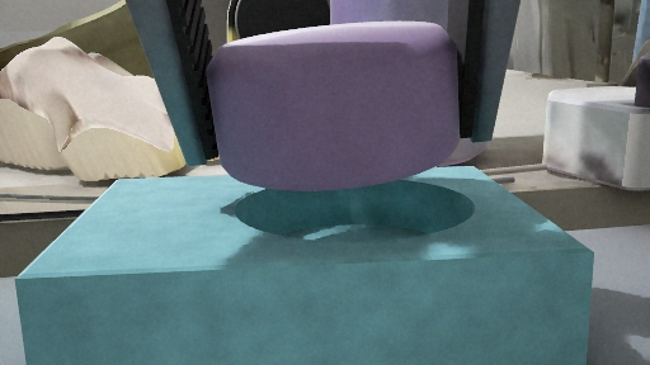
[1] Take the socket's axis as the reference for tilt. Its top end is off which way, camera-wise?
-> Toward the camera.
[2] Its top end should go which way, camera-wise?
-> Away from the camera.
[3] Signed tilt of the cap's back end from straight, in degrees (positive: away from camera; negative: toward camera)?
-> -5.8°
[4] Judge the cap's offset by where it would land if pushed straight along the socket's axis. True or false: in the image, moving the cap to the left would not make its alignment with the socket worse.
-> False
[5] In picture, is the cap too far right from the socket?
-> No
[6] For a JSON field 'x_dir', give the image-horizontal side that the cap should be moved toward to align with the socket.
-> right
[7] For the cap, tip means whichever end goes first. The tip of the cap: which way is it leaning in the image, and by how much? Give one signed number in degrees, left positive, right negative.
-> -4.2°
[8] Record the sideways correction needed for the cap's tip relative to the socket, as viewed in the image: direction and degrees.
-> Left, 4.2°
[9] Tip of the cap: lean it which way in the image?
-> Left
